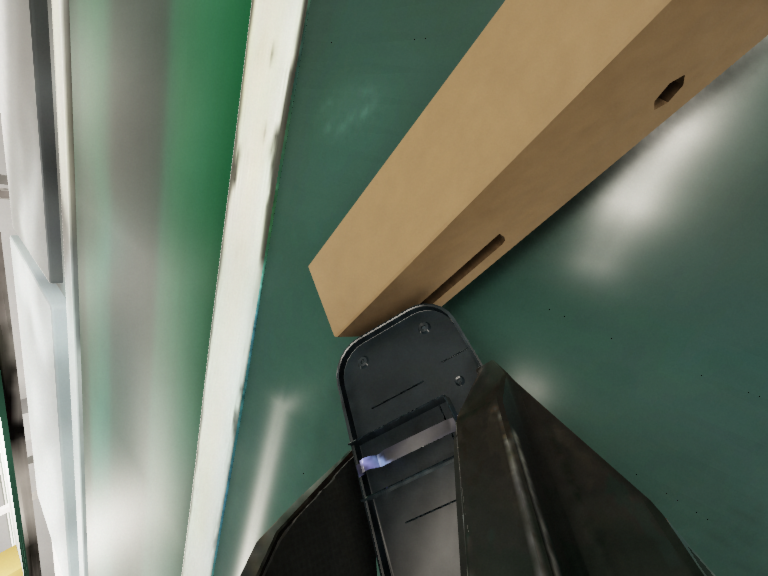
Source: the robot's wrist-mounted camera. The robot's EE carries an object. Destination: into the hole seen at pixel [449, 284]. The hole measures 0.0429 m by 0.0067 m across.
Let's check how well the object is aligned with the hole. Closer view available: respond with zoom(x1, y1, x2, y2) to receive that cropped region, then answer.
zoom(200, 166, 610, 576)
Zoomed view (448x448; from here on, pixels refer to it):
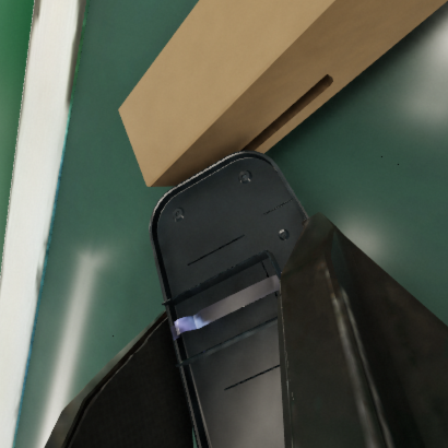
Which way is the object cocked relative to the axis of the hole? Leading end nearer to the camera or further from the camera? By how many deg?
Further, 10 deg
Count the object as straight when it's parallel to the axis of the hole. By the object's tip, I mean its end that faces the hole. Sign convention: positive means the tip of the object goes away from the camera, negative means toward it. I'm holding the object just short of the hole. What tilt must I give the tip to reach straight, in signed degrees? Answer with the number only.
-10
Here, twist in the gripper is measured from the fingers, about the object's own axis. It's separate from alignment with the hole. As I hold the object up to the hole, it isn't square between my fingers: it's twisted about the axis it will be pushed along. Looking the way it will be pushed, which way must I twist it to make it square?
Counterclockwise
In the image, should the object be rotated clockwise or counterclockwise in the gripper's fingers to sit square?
counterclockwise
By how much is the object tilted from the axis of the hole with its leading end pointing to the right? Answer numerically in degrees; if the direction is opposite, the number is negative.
+2
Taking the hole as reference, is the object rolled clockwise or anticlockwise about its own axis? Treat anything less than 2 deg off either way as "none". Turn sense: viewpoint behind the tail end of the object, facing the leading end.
Clockwise
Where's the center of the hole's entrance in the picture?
x=272, y=129
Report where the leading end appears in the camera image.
x=201, y=174
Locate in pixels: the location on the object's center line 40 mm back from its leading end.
x=260, y=322
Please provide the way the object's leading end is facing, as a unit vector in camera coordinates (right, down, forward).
[-0.31, -0.71, 0.63]
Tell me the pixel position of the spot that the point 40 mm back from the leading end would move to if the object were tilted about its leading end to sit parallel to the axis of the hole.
x=271, y=318
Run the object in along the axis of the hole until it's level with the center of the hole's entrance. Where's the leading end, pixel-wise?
x=199, y=169
